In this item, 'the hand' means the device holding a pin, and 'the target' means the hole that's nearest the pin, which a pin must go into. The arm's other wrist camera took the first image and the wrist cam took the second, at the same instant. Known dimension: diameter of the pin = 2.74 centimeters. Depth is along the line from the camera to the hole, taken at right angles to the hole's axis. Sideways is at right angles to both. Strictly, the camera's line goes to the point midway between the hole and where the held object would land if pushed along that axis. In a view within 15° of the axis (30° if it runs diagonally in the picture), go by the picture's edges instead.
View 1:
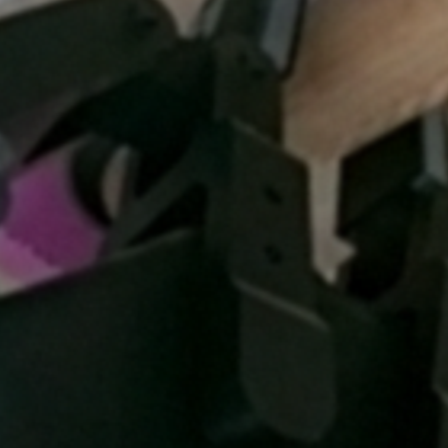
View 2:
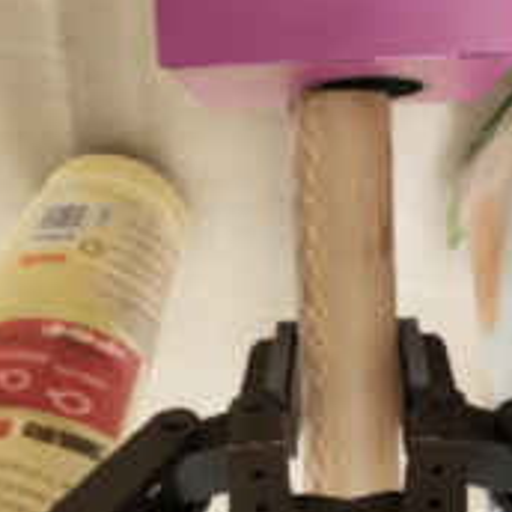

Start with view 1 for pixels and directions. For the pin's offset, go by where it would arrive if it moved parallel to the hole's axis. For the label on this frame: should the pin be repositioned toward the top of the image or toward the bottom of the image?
Top

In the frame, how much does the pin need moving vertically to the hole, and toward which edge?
7 mm, toward the top edge

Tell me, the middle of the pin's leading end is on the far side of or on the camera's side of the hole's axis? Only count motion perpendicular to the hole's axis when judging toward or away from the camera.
far side

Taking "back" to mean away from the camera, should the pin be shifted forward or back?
forward

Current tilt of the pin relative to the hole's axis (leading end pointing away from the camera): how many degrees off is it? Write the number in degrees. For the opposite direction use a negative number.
-4

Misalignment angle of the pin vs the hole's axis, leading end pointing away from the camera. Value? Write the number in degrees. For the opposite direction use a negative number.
-4

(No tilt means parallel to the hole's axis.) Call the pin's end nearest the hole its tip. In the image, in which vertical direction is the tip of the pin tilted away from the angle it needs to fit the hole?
Down

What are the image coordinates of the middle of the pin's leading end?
(150, 194)

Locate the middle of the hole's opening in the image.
(124, 176)

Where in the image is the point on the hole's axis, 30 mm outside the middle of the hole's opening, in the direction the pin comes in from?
(175, 144)

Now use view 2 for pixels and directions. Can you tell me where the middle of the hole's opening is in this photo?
(368, 89)

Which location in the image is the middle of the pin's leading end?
(339, 95)

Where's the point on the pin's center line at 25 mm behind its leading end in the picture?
(342, 191)

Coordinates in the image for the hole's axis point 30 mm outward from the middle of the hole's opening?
(372, 203)

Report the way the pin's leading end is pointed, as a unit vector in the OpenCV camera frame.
[-0.03, -0.99, -0.14]

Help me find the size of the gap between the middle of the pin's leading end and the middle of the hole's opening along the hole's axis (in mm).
1

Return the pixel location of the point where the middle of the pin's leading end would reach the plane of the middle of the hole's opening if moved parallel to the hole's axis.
(338, 90)

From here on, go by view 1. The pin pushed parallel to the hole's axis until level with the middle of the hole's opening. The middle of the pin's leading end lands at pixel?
(148, 196)

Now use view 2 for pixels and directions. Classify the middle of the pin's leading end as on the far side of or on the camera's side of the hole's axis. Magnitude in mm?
1 mm to the camera's side

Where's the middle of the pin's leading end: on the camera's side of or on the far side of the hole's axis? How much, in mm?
1 mm to the camera's side
